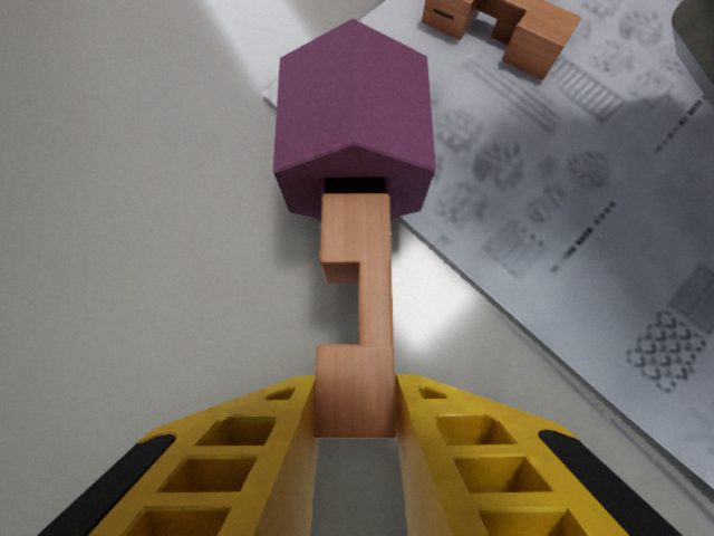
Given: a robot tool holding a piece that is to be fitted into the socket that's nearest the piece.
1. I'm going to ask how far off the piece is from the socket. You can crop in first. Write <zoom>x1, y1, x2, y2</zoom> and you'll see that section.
<zoom>170, 140, 530, 500</zoom>
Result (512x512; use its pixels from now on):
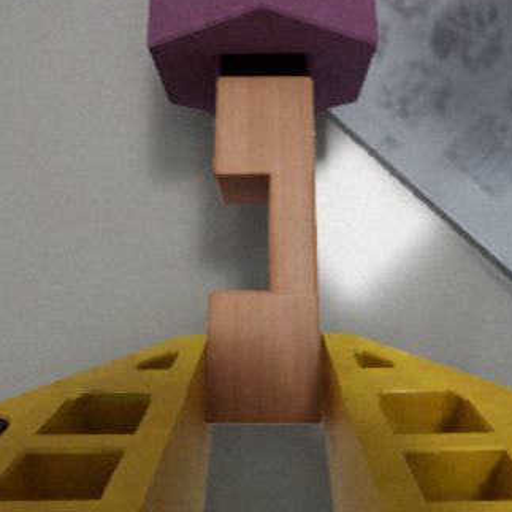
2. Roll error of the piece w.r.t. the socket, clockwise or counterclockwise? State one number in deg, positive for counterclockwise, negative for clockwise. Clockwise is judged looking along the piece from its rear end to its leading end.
+1
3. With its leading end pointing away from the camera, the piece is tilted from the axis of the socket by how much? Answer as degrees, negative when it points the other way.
+3
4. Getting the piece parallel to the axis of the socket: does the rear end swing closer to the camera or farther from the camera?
farther
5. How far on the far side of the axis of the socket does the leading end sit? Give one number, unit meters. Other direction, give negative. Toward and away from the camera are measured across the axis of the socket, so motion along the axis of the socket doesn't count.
+0.0002
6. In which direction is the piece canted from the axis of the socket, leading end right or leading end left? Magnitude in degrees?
right, 1 degree
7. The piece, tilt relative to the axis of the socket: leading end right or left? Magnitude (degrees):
right, 1 degree
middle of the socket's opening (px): (263, 77)
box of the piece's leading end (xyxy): [216, 74, 313, 118]
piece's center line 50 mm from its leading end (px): (264, 347)
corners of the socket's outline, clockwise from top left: (210, 53), (314, 52), (307, 98), (219, 98)
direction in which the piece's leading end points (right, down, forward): [0.00, -0.94, 0.35]
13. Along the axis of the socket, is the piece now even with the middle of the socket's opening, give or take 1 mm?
no
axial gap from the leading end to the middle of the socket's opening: 0.0047 m
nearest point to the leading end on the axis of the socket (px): (263, 97)
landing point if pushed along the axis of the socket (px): (265, 78)
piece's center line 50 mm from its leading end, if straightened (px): (267, 348)
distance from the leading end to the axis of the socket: 0.0005 m
